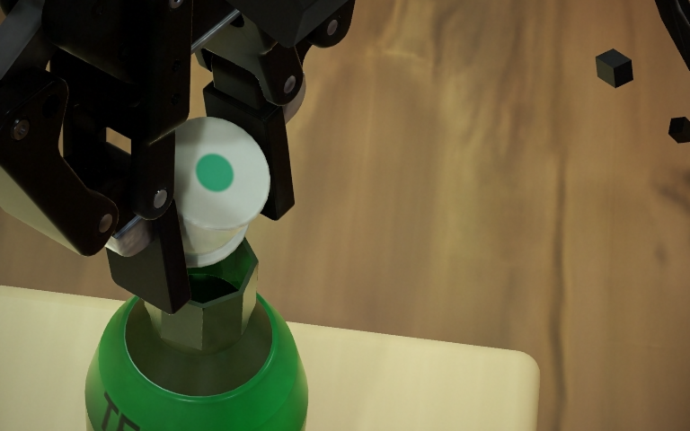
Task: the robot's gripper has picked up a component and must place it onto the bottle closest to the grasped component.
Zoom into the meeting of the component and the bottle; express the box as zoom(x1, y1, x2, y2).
zoom(70, 110, 330, 370)
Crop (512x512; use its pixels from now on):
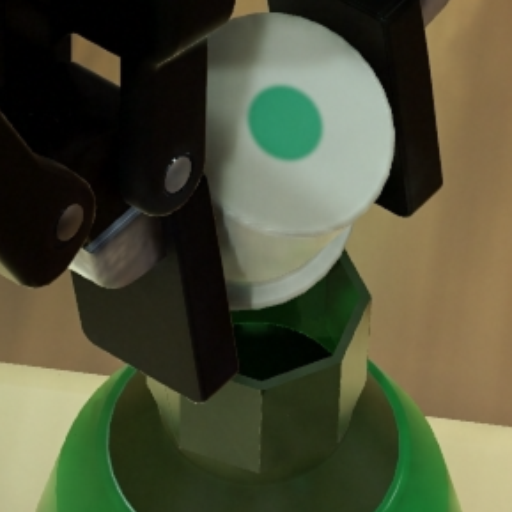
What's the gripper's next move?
Swing the component's back end 19 deg to the left and 18 deg further from the camera, pivoting on its leading end. Shift the component 5 mm to the right and 10 mm nearer to the camera. Then push it straight on.
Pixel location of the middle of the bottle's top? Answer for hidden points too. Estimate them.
[259, 297]
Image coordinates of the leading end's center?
[223, 179]
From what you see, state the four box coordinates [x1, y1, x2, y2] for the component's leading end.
[90, 48, 353, 311]
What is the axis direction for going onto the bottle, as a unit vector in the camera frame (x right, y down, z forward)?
[-0.06, 0.59, 0.80]
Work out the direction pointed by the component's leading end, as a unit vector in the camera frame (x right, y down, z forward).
[-0.39, 0.29, 0.87]
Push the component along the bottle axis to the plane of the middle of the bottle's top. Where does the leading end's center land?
[222, 234]
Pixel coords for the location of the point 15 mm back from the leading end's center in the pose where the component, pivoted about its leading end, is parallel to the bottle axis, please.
[224, 108]
